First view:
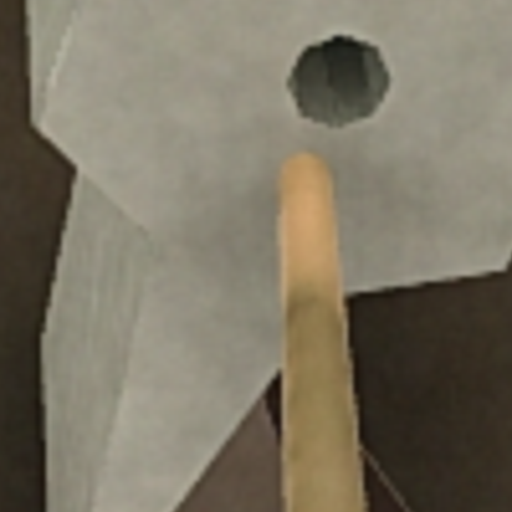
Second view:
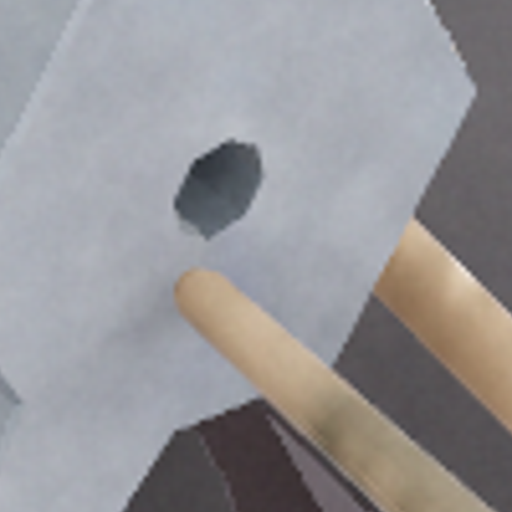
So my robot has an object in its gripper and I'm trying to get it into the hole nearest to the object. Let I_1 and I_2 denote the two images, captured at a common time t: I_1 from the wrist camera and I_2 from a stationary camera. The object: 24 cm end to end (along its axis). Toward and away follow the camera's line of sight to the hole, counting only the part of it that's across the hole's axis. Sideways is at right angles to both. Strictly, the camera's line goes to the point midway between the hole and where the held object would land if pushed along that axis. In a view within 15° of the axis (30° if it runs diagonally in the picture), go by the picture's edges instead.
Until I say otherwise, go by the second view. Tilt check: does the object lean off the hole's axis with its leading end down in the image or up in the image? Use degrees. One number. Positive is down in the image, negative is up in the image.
-2
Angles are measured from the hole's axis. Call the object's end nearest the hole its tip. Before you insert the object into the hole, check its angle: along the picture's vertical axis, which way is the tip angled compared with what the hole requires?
Up
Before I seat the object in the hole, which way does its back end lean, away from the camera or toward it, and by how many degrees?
Toward the camera, by 3 degrees.
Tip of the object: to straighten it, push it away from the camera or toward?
Toward
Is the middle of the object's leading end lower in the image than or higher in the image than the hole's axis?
Lower
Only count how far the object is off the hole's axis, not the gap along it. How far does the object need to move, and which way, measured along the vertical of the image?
5.1 mm toward the top
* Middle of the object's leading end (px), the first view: x=304, y=165
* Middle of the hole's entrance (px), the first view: x=339, y=82
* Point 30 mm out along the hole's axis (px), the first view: x=402, y=406
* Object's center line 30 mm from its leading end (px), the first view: x=324, y=498
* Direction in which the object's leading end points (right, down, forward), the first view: [-0.07, -0.75, 0.66]
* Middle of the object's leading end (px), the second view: x=189, y=284
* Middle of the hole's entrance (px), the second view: x=219, y=189
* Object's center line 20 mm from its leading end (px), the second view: x=394, y=472
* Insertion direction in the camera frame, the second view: [-0.62, -0.49, 0.61]
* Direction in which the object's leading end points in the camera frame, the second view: [-0.58, -0.50, 0.64]
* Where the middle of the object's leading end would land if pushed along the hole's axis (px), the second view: x=173, y=271
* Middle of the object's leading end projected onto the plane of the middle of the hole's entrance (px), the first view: x=301, y=152
